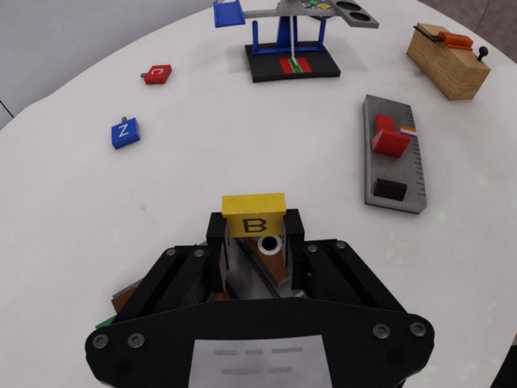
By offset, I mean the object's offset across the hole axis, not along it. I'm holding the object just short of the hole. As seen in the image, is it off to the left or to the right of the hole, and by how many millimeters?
To the left, 7.2 mm

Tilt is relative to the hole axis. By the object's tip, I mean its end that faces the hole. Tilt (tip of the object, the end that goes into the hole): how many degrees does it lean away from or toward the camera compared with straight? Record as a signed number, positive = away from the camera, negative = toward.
-3.6°

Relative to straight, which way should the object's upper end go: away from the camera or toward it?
Its upper end should go toward the camera.

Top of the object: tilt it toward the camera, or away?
Toward

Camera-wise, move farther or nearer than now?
Farther
